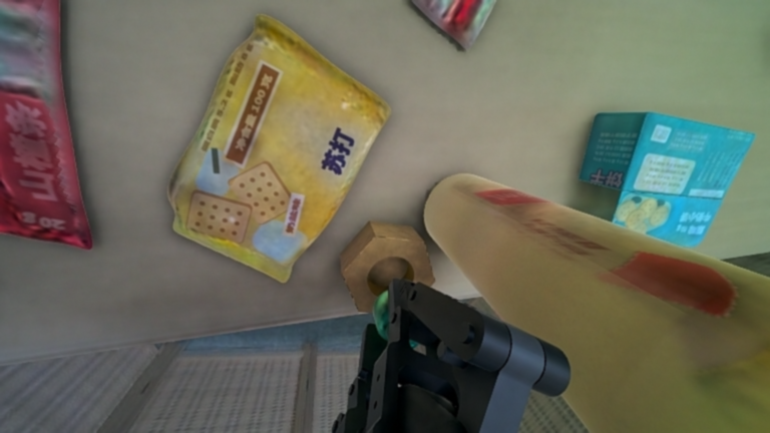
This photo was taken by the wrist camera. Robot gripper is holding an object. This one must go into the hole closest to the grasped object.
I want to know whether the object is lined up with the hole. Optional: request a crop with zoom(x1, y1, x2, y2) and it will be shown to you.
zoom(330, 220, 460, 350)
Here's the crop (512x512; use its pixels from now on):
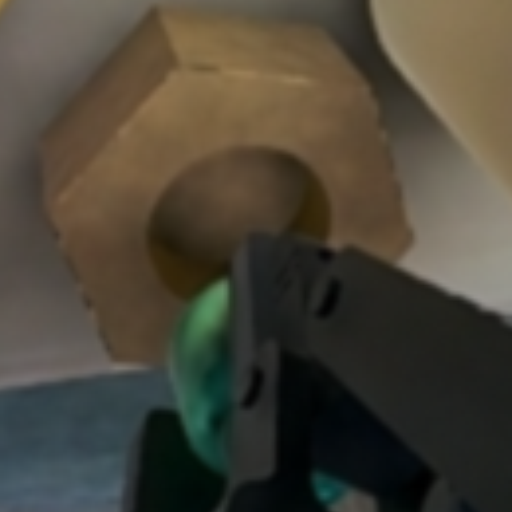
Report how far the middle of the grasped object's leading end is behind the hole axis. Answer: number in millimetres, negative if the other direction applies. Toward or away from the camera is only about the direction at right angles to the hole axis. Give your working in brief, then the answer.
Leading end at (256, 341), hole at (240, 230)
Gap along the axis ≈ 21.4 mm
Pushed straight in, it lands at (230, 270)
Its miss has a component of 33.2 px away from the viewer
Scale that way ≈ 4.34 px/mm
Offset = 33.2 / 4.34 = 7.6 mm
=> 7.6
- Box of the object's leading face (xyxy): [166, 264, 342, 414]
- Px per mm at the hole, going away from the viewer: 4.4
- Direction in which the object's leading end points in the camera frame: [-0.20, -0.33, 0.92]
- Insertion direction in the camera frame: [-0.20, -0.32, 0.93]
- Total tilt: 1°
